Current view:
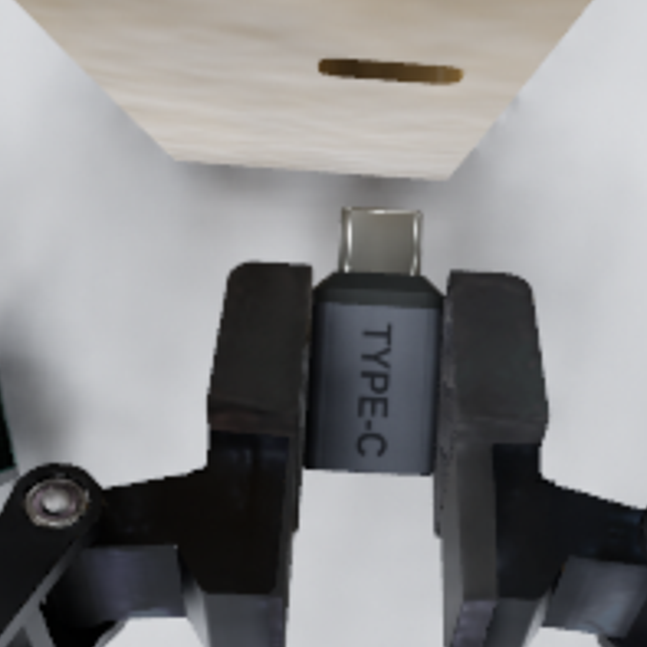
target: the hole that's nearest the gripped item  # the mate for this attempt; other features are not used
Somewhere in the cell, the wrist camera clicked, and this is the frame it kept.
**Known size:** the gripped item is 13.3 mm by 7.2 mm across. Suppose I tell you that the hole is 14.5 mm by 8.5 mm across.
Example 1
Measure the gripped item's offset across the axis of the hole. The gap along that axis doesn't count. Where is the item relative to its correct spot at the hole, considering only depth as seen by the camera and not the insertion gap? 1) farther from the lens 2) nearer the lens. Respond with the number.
1

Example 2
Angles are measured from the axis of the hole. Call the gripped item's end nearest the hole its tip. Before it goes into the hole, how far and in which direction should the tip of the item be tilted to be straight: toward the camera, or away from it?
2.6° toward the camera

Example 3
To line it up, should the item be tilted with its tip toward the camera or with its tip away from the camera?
Tilt it 2.6° with its tip toward the camera.
